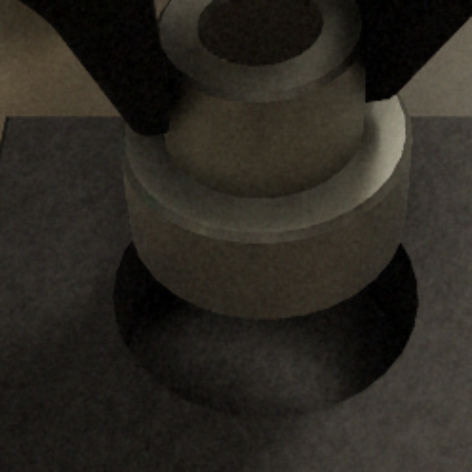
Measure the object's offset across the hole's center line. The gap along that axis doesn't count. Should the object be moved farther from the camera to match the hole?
No
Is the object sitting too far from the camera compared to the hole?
Yes
